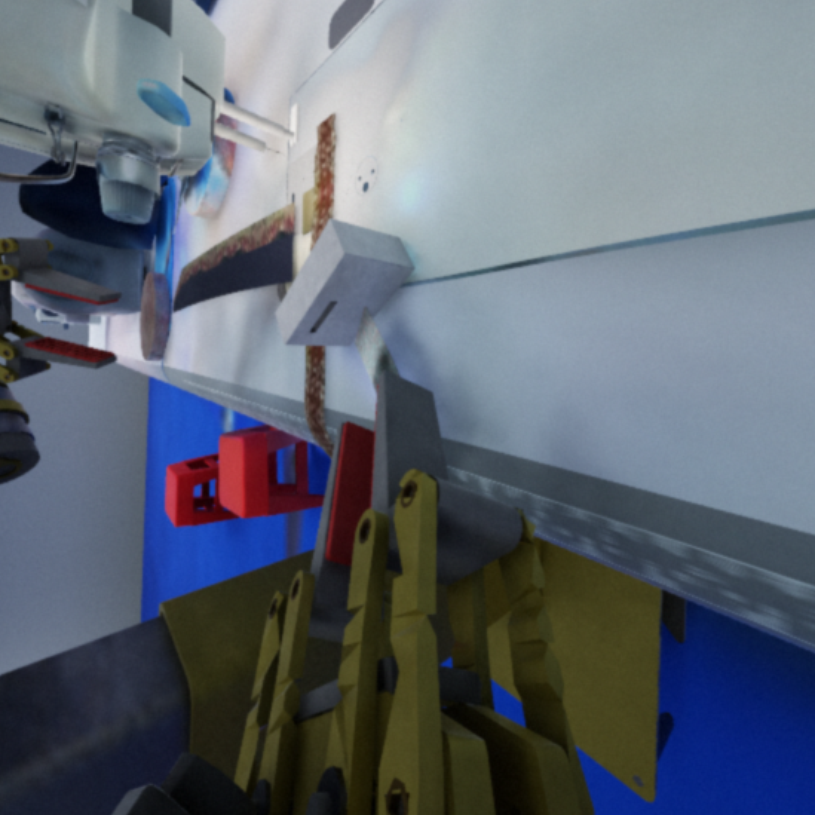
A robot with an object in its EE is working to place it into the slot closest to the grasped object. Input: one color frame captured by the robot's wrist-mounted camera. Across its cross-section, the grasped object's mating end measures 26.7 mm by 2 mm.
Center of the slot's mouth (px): x=322, y=317
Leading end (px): x=360, y=325
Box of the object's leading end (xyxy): [354, 306, 366, 342]
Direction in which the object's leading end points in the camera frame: [-0.30, -0.71, 0.64]
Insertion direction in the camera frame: [-0.35, -0.83, 0.44]
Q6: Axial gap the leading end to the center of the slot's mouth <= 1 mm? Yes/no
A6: No
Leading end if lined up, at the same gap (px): x=329, y=337
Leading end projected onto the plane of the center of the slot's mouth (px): x=352, y=306
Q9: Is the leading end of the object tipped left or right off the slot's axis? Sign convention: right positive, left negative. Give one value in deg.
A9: 1
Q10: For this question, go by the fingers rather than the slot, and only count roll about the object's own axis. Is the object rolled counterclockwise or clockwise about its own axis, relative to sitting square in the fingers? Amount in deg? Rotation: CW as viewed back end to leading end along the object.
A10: 16° counterclockwise
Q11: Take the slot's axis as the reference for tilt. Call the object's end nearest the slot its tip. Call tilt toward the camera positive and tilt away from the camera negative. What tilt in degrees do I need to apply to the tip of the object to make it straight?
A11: +14°
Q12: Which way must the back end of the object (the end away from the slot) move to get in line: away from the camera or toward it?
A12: Away from the camera
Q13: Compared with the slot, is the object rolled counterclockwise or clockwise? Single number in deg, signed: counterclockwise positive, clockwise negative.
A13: 14
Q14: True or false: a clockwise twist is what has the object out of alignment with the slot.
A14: False
